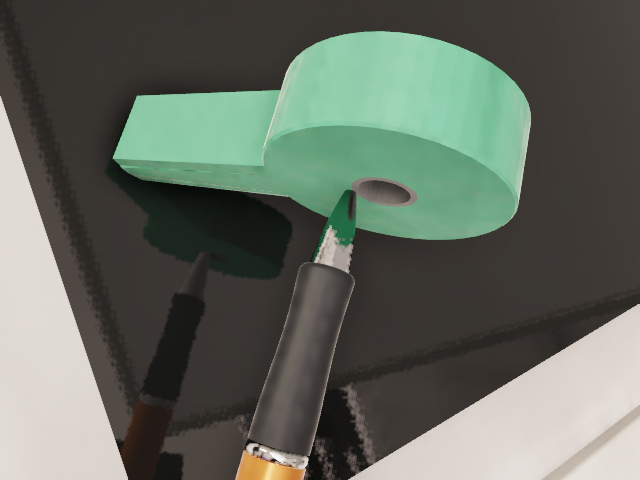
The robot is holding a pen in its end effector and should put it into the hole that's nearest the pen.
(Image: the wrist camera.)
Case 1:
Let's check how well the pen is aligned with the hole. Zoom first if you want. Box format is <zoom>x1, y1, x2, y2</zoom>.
<zoom>230, 140, 420, 330</zoom>
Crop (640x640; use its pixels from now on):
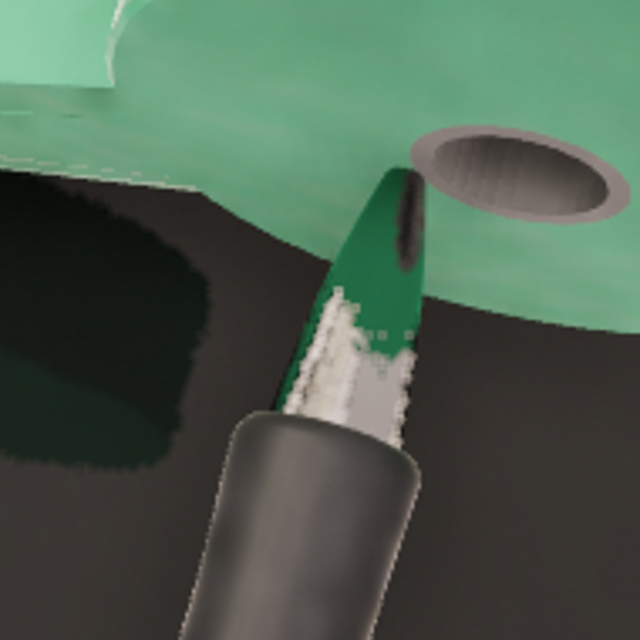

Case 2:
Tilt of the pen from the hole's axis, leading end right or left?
right

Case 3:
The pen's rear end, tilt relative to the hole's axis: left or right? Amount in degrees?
left, 2°

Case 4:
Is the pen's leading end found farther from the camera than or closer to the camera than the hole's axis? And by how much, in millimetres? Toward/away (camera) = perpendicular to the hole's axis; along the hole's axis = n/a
farther, 3.0 mm

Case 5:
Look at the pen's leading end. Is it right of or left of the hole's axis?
left

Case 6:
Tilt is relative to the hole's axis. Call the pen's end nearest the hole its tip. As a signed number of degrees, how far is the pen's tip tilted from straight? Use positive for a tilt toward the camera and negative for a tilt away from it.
+2°

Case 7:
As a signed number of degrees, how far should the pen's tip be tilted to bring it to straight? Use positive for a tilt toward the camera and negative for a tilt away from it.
-2°

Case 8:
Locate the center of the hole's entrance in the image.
(519, 177)

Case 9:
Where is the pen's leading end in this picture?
(406, 174)

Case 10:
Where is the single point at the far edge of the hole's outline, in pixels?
(509, 209)

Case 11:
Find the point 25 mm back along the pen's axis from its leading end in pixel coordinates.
(299, 552)

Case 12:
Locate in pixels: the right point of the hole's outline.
(607, 197)

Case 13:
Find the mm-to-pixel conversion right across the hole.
16.3

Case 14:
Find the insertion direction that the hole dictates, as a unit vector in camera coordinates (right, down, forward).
[0.24, -0.93, 0.29]

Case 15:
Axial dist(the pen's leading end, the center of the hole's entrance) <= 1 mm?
yes

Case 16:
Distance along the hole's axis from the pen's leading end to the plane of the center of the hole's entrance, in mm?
0.3 mm

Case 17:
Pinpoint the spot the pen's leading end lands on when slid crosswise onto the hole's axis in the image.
(518, 181)

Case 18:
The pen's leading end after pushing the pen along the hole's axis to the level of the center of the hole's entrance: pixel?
(407, 170)

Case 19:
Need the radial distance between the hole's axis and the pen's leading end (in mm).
7.5 mm
